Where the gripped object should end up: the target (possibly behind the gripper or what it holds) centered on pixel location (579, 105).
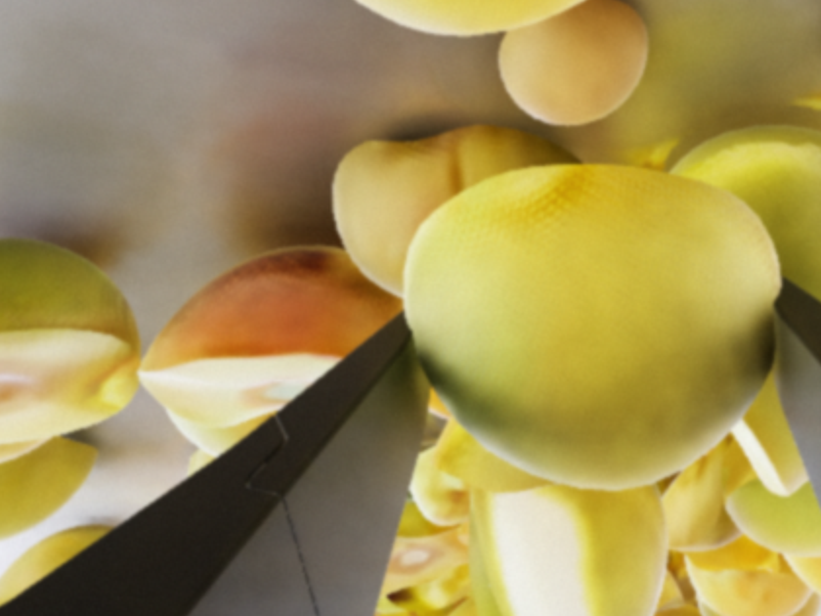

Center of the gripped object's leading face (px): [590, 283]
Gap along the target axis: 32.8 mm
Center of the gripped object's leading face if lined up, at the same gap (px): [599, 264]
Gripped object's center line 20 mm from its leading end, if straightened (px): [604, 404]
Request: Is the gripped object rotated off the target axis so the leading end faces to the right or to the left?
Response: Right
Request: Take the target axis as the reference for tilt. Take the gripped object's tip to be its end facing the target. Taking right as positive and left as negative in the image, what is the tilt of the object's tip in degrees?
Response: 3°
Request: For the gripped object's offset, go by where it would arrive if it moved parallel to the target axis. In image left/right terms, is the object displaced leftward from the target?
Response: Yes
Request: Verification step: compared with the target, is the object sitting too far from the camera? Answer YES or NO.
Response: YES
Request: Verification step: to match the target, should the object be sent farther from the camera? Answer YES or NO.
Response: NO
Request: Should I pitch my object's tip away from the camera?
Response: No.
